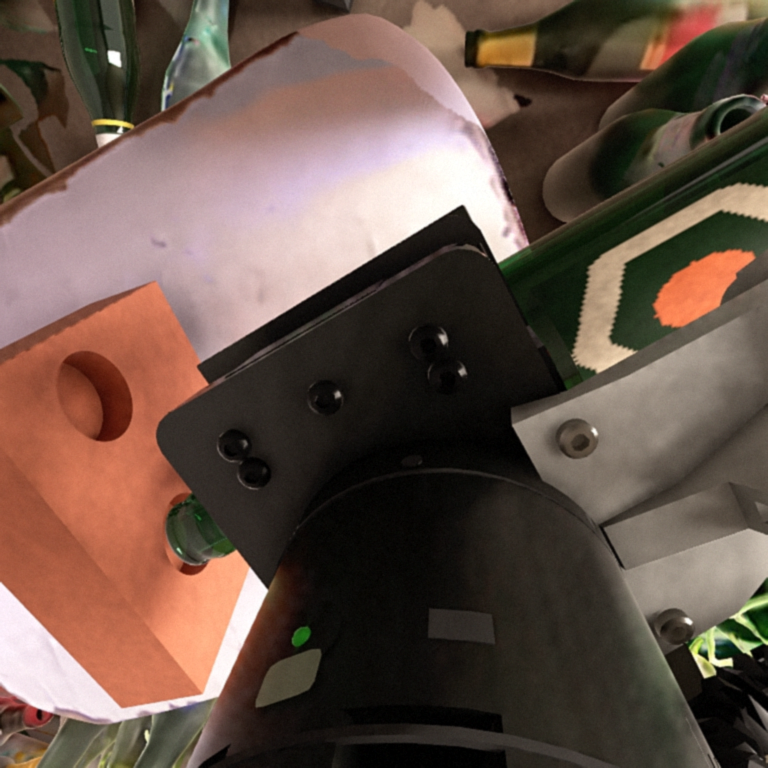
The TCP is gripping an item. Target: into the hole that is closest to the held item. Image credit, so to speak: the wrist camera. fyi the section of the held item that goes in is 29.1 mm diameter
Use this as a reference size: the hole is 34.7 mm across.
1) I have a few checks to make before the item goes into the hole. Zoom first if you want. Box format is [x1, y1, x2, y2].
[50, 440, 230, 620]
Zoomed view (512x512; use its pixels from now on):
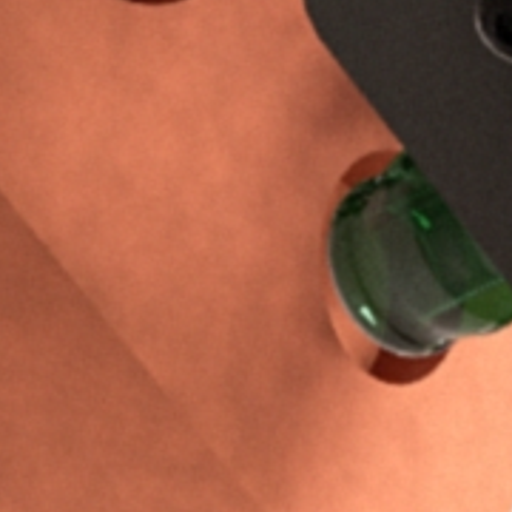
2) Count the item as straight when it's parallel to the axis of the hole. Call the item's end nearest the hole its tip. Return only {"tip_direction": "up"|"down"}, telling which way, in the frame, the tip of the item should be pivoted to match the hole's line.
{"tip_direction": "up"}
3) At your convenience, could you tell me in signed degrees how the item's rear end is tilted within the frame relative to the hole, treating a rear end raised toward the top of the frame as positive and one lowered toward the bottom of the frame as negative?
+13°
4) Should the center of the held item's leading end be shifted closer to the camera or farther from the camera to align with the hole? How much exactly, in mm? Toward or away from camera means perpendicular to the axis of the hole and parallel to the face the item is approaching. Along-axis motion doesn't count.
Farther, 10.0 mm
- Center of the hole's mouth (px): (398, 263)
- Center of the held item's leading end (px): (390, 271)
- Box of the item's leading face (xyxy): [321, 187, 453, 360]
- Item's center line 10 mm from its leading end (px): (447, 241)
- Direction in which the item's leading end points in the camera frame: [-0.86, 0.48, 0.14]
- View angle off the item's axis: 55 deg
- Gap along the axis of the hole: 5.5 mm
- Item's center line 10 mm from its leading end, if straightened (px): (452, 256)
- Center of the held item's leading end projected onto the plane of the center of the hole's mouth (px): (357, 280)
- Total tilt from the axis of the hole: 13 deg
